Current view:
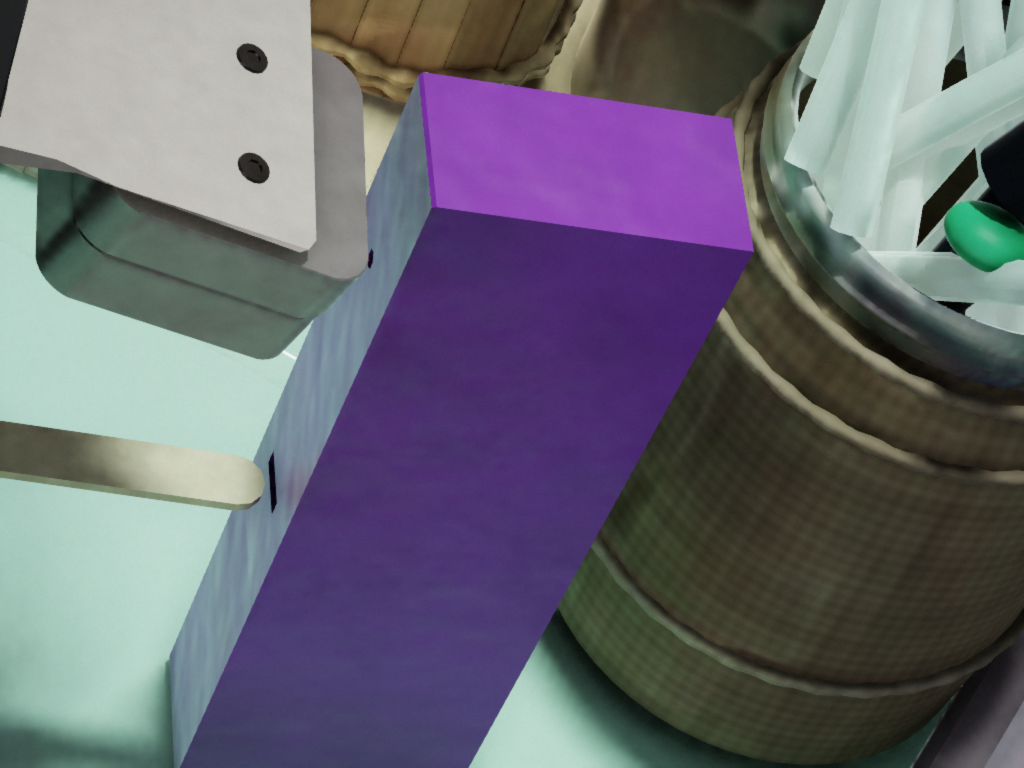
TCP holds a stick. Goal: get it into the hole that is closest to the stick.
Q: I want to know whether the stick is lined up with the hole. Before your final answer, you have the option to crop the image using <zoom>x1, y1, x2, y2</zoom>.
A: <zoom>60, 410, 350, 700</zoom>
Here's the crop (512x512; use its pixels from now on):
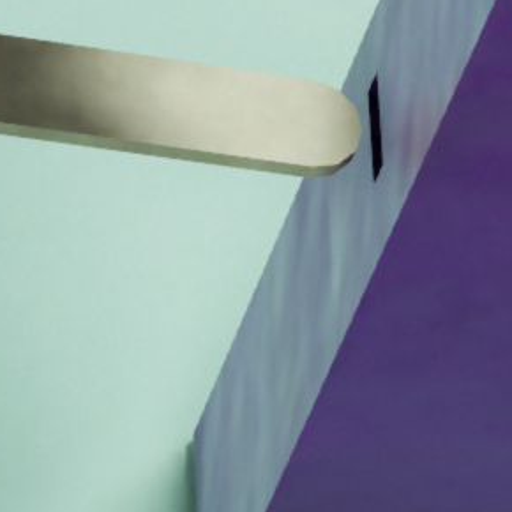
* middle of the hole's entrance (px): (375, 128)
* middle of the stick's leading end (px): (359, 135)
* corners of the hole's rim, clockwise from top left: (376, 71), (382, 164), (373, 185), (367, 92)
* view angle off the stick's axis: 77°
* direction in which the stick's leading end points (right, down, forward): [0.95, 0.15, 0.29]
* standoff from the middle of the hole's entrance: 2.2 mm
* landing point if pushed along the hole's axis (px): (382, 138)

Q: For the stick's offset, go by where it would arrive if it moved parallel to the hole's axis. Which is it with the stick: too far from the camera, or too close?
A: Too close to the camera, 3.2 mm.
